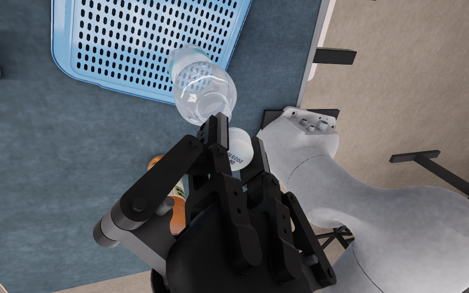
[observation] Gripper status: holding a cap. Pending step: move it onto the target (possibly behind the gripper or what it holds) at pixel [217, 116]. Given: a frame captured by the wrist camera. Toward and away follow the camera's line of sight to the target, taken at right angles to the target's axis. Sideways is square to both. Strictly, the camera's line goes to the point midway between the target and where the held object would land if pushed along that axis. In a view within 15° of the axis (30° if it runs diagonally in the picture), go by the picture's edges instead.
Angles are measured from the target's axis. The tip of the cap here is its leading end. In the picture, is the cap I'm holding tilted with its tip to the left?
No
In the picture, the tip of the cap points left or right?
right
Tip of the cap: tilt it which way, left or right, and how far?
9° to the left
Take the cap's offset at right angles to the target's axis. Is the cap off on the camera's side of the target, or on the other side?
the other side
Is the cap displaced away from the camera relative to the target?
Yes
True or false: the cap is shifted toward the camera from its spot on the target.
False
